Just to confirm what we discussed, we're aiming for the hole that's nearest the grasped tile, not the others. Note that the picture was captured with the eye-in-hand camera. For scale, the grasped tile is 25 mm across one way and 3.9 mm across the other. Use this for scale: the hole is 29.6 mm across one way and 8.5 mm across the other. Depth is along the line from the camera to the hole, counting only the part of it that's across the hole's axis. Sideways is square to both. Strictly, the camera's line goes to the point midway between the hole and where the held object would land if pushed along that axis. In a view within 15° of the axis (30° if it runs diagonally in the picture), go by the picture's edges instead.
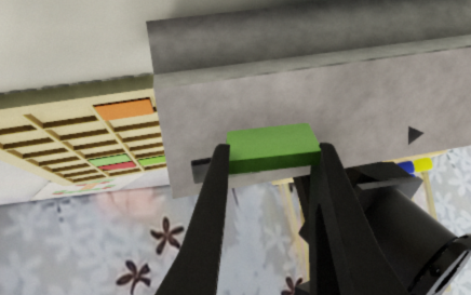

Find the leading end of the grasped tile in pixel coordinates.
[268, 132]
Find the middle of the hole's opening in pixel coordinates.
[236, 164]
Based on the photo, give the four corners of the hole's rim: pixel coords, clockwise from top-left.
[190, 160], [278, 146], [280, 168], [194, 184]
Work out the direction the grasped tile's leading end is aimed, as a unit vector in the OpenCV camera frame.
[-0.08, -0.29, 0.95]
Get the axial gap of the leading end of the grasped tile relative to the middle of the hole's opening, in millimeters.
11.2 mm
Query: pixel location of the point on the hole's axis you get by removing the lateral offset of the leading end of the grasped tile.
[242, 179]
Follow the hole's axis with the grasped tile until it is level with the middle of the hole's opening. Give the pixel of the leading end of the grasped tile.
[260, 121]
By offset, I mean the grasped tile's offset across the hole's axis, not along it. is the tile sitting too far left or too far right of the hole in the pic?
too far right
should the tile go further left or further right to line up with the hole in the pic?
further left
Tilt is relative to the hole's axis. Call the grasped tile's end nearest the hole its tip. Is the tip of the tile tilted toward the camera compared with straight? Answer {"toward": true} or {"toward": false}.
{"toward": false}
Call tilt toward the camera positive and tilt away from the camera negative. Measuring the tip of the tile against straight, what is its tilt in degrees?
-4.9°
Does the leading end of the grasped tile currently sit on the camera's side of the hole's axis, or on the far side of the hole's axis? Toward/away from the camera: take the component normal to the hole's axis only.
camera's side
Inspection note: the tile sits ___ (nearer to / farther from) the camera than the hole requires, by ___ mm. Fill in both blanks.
Nearer to, 9.9 mm
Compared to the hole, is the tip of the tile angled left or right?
Right.
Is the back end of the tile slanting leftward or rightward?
It slants leftward.
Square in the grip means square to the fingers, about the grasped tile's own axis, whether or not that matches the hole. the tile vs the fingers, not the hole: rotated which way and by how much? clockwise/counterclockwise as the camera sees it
counterclockwise, 10.3°
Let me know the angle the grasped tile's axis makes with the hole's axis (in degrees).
8.9°
